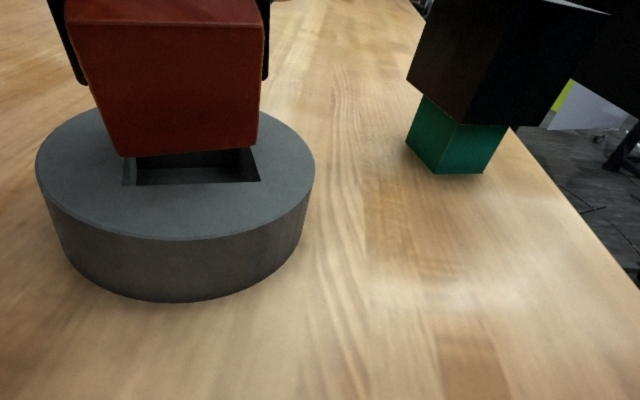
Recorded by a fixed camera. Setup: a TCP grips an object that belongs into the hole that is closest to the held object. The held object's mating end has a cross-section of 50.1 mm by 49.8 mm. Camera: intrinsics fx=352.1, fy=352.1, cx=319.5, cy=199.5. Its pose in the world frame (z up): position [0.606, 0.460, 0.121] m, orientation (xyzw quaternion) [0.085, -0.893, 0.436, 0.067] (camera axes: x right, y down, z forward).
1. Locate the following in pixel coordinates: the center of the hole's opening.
(191, 148)
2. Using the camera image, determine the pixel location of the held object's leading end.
(184, 108)
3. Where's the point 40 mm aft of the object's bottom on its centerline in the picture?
(170, 12)
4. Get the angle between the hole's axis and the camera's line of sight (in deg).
58 degrees
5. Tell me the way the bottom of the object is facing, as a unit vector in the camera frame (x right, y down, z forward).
[-0.20, 0.56, 0.80]
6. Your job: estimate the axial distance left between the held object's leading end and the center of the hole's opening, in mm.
16.4 mm
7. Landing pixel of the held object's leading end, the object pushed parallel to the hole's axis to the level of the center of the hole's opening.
(186, 142)
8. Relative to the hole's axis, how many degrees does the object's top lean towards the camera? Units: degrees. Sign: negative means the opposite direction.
16
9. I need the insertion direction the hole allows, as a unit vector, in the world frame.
[0.00, 0.00, -1.00]
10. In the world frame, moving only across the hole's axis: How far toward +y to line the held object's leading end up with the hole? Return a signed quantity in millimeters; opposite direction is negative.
3.2
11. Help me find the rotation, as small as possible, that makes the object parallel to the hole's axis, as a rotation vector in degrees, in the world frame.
[16, 2, 0]
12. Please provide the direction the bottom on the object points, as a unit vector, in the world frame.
[0.04, -0.28, -0.96]
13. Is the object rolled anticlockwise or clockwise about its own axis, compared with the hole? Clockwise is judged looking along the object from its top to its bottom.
anticlockwise
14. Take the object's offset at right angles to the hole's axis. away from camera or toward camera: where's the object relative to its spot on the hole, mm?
away from camera, 4.4 mm
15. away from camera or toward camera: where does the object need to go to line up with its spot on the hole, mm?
toward camera, 4.4 mm
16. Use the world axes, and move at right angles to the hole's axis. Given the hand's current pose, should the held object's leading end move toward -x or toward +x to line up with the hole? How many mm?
-x, 3.7 mm
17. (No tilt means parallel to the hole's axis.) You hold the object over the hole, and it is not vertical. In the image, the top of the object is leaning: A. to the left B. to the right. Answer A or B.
A
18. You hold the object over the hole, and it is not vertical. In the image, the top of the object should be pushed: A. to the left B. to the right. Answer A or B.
B
